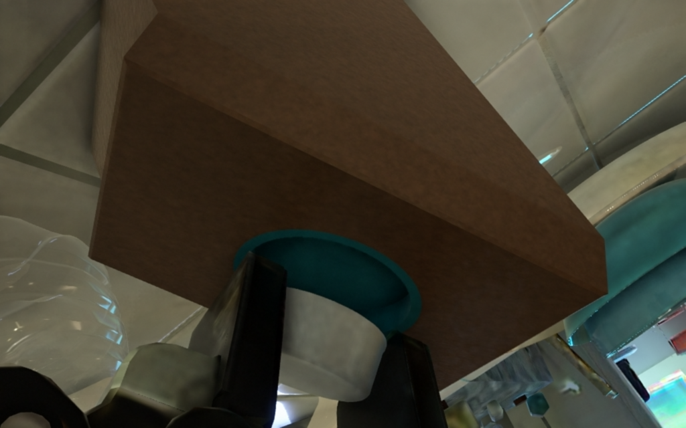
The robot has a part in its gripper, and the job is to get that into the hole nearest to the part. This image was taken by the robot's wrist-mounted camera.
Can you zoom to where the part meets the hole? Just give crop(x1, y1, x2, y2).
crop(130, 90, 440, 400)
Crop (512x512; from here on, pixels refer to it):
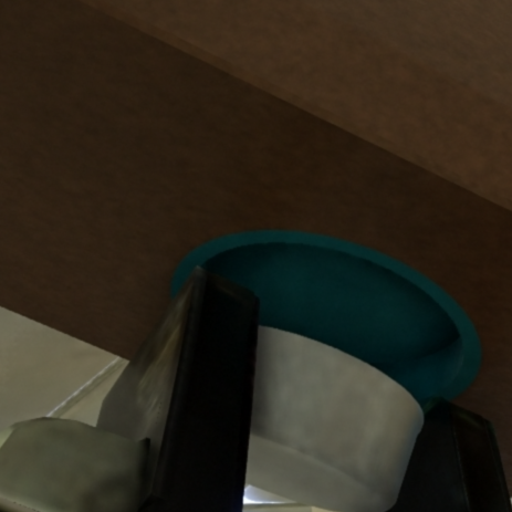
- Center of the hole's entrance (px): [323, 331]
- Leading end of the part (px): [307, 380]
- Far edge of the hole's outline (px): [303, 397]
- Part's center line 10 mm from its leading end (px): [276, 463]
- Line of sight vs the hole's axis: 58 degrees
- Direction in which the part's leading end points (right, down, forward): [0.32, -0.82, 0.47]
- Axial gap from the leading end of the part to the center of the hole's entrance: 5 mm
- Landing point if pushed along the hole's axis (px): [317, 344]
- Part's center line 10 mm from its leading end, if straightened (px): [284, 459]
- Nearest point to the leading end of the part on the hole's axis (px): [312, 368]
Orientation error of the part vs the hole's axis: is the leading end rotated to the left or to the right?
Right
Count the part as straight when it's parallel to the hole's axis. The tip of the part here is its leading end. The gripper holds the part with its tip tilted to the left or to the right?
The tip is tilted to the right.
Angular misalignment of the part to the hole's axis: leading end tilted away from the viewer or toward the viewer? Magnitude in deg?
Toward, 11 degrees
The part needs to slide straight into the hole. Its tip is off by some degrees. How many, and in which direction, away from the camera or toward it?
11 degrees, toward the camera.
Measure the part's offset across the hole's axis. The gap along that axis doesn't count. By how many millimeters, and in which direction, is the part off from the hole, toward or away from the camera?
3 mm away from the camera
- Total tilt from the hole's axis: 12 degrees
